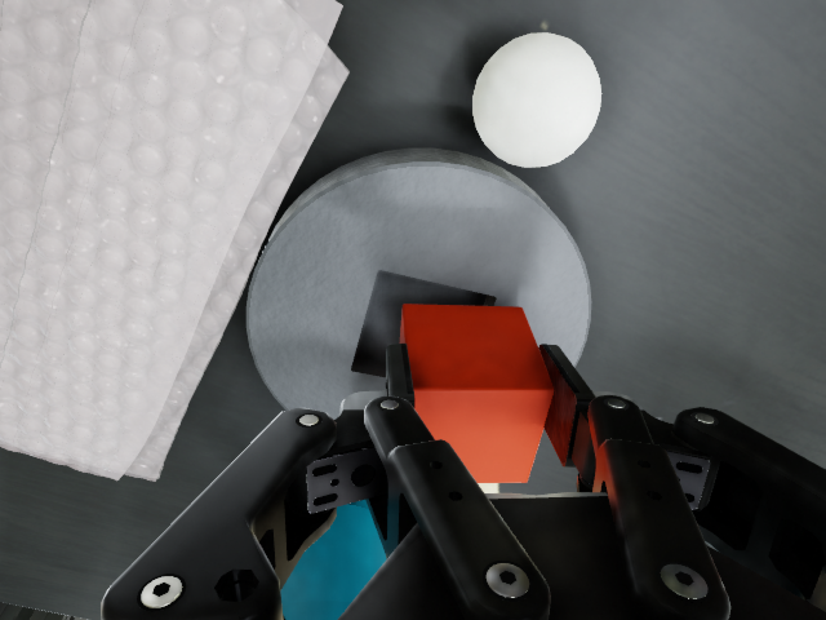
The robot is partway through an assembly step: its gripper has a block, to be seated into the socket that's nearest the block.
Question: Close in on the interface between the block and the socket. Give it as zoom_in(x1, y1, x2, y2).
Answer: zoom_in(390, 210, 710, 530)
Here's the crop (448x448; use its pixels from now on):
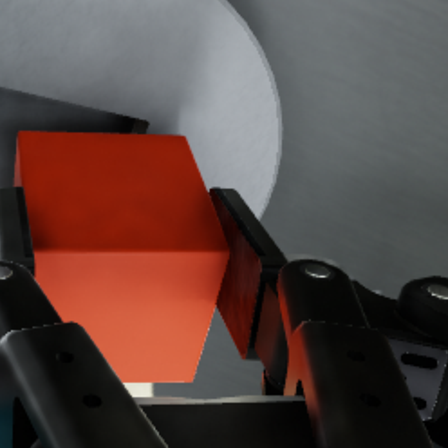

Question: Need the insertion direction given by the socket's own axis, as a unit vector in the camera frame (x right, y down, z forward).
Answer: [-0.06, -0.49, 0.87]

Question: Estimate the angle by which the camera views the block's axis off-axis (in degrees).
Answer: 40.4°

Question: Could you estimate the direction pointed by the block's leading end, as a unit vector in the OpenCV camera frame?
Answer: [-0.06, -0.57, 0.82]

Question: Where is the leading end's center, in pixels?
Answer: (92, 197)

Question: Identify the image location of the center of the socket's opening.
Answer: (44, 175)

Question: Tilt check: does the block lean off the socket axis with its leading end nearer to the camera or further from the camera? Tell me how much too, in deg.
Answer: nearer, 5.5°

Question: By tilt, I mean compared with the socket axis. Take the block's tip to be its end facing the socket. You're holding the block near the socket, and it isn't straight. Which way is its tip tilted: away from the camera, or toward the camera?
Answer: toward

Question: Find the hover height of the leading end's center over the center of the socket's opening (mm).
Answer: 4.6 mm

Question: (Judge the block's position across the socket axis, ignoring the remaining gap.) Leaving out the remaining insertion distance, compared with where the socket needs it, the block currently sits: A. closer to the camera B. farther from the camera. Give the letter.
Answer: B

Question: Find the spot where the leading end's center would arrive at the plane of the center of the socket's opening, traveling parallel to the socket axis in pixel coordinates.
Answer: (90, 188)

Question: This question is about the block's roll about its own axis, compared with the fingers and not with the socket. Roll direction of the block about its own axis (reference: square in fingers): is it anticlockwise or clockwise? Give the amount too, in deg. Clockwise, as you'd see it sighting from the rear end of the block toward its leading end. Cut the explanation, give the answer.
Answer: clockwise, 1.1°

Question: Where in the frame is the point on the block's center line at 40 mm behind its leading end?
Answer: (114, 310)

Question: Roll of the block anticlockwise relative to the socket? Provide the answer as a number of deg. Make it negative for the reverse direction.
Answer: 12.1

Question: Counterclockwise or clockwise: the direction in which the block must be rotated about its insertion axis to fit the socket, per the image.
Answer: clockwise

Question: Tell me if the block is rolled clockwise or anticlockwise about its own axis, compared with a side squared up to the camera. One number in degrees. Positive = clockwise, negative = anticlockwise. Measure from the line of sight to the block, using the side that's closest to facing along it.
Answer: 15.3

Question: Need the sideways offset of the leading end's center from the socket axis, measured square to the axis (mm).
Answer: 13.8 mm
